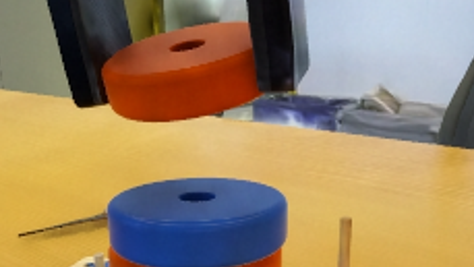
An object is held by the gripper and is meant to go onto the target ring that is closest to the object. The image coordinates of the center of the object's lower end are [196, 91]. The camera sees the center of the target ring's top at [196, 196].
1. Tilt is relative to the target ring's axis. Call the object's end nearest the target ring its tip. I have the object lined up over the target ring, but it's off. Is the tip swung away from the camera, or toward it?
Away from the camera.
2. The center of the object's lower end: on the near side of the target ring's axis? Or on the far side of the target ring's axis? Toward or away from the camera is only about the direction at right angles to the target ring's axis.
far side
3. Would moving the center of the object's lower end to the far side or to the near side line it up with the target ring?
near side
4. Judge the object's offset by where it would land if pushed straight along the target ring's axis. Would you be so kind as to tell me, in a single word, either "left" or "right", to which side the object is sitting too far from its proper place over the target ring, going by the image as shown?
right
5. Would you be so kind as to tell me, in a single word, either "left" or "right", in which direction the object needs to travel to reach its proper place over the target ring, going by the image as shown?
left
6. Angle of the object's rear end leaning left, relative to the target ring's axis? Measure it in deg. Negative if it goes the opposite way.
9
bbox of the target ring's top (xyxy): [108, 175, 286, 222]
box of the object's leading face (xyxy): [112, 62, 282, 125]
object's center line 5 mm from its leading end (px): [191, 68]
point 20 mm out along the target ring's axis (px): [192, 97]
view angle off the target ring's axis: 75°
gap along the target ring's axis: 19.8 mm
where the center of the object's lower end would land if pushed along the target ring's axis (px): [200, 181]
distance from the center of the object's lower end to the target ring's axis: 13.4 mm
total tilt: 14°
